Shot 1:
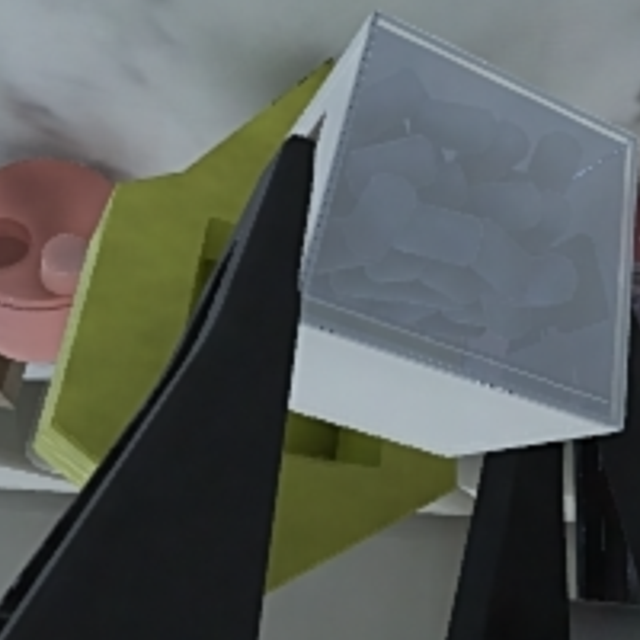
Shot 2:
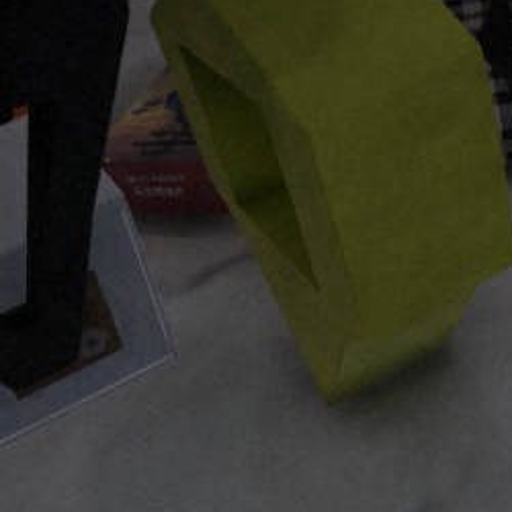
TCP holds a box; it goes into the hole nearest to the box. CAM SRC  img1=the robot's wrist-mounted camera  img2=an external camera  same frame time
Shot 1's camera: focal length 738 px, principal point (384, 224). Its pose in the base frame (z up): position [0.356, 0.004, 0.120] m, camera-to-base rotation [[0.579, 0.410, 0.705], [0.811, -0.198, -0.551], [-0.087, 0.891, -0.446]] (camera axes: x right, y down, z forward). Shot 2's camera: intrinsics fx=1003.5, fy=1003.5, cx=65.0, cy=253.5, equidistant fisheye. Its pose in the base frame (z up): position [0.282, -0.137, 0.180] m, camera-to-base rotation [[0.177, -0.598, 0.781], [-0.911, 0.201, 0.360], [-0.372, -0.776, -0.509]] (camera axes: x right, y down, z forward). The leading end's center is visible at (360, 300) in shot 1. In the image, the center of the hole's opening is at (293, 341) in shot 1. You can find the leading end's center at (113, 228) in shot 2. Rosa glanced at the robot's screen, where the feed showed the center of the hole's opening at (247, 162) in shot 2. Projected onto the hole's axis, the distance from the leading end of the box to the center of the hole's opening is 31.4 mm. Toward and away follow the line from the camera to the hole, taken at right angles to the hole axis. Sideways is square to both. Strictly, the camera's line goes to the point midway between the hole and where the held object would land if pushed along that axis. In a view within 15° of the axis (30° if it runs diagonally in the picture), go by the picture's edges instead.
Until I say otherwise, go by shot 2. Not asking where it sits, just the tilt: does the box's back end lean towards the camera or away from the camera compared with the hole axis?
towards

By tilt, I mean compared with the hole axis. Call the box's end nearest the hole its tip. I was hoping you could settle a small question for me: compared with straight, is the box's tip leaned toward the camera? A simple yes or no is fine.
No

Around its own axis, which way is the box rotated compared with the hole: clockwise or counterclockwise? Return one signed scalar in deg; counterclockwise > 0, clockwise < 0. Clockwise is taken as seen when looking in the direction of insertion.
-6

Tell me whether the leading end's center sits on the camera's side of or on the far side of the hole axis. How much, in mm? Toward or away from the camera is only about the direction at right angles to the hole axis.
0.2 mm to the camera's side

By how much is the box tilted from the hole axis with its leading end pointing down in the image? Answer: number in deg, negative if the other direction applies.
0

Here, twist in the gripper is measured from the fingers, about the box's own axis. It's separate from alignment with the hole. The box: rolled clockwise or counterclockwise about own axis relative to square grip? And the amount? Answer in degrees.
4 degrees clockwise
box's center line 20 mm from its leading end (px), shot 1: (412, 266)
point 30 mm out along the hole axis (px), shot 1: (358, 301)
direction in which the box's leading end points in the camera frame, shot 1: [-0.41, 0.34, 0.85]
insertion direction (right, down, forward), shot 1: [-0.47, 0.36, 0.81]
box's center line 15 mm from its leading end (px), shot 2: (48, 259)
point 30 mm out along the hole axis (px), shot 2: (120, 225)
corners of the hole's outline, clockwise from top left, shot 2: (176, 41), (260, 105), (320, 293), (236, 204)
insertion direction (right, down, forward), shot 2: [0.90, -0.44, 0.02]
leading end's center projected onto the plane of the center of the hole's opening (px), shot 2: (247, 161)
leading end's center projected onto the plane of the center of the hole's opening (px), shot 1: (292, 341)
